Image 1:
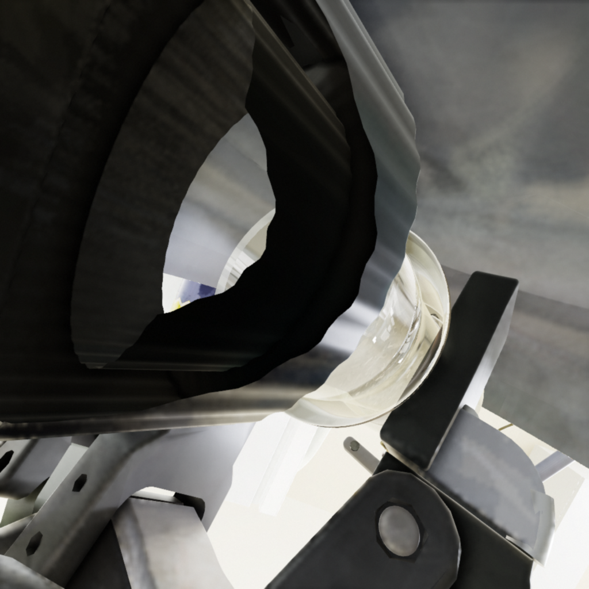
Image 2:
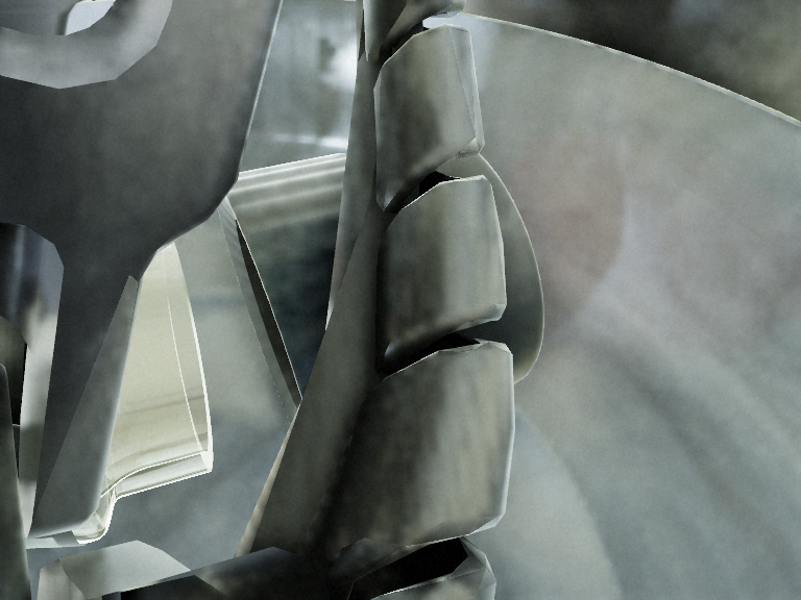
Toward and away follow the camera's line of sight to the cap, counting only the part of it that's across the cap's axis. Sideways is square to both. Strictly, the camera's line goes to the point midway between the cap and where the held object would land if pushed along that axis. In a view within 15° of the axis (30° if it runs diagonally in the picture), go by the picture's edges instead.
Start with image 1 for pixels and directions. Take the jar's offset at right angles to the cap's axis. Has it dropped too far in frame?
Yes
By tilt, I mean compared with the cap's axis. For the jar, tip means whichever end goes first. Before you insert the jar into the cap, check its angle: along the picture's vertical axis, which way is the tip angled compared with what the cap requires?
Up
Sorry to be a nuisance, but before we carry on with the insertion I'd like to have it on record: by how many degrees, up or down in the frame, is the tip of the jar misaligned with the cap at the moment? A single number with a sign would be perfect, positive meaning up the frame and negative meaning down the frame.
+12°
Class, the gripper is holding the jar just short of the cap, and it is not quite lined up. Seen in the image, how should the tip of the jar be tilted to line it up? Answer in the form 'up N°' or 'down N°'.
down 12°
